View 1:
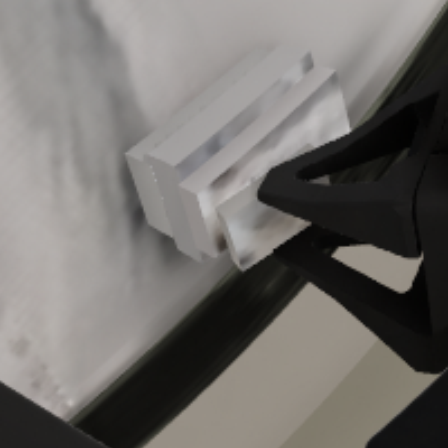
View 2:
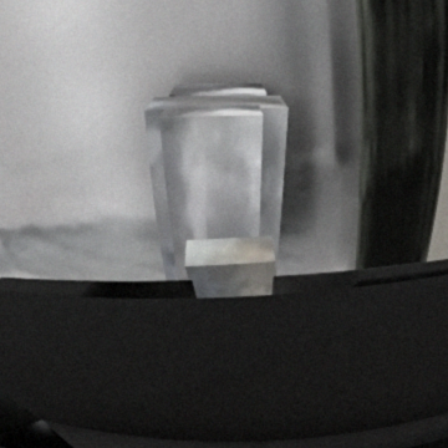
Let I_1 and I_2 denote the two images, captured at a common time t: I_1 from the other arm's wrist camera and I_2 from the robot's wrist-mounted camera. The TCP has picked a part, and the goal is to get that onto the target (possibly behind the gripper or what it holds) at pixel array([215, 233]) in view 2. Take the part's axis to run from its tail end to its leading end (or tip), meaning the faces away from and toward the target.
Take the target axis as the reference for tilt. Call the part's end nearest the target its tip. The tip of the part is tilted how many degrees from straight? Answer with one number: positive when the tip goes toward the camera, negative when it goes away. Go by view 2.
+14.6°

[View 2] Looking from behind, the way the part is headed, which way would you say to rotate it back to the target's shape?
Clockwise.

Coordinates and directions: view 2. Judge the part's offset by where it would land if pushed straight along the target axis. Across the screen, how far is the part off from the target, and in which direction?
6 mm to the right

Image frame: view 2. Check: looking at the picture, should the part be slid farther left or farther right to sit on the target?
Farther left

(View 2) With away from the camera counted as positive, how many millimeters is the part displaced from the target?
13 mm

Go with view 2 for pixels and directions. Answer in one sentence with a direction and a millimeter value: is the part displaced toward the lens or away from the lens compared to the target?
It is displaced 13 mm away from the lens.
